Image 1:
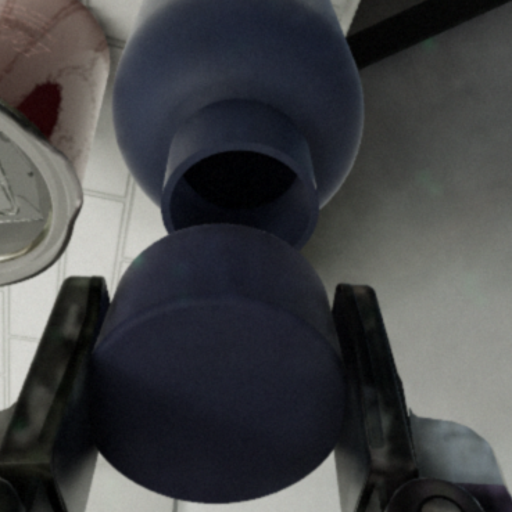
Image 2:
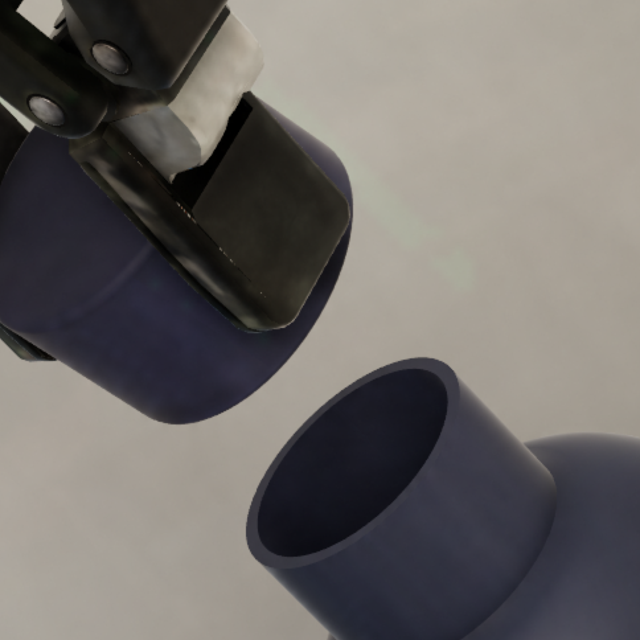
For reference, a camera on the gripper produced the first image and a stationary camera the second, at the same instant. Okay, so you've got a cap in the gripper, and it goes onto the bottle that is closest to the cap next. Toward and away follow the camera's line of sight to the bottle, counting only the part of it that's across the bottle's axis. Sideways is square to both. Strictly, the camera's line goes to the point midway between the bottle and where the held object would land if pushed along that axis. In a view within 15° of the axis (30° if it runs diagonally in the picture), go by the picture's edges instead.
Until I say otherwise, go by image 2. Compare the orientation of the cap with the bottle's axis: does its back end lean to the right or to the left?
Left
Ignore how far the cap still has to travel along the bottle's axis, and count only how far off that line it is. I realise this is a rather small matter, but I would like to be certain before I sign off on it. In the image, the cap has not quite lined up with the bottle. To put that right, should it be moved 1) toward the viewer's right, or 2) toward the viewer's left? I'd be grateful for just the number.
2
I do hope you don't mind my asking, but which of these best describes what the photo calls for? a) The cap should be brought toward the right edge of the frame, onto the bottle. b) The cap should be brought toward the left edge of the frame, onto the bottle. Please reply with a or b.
b
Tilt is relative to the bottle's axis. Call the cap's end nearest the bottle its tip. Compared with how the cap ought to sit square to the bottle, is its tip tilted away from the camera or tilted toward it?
Away from the camera
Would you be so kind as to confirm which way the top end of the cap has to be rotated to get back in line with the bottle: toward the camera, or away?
Away
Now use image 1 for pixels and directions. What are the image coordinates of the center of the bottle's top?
(240, 213)
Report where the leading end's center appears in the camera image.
(222, 320)
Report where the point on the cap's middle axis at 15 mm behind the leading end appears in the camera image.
(220, 366)
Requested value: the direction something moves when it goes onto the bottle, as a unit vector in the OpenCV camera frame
[-0.06, -0.67, 0.74]
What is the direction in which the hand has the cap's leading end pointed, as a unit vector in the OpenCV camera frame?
[-0.06, -0.49, 0.87]
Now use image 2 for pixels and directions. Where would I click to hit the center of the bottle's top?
(351, 461)
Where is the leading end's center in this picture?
(240, 283)
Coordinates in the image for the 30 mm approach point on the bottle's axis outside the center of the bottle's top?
(208, 315)
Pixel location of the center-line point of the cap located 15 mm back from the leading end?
(158, 228)
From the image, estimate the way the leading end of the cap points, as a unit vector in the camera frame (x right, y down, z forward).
[0.70, 0.48, 0.53]
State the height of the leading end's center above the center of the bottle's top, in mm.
30.4
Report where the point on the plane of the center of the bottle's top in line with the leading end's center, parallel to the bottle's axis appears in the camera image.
(384, 432)
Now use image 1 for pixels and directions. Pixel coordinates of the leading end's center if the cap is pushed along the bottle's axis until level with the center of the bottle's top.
(225, 229)
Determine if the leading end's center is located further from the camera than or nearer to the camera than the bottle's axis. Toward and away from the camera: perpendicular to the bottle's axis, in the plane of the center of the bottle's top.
Further
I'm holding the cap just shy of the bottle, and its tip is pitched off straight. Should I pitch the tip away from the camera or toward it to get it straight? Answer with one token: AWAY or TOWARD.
TOWARD
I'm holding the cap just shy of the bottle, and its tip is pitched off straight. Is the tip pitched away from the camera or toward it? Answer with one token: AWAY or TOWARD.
AWAY
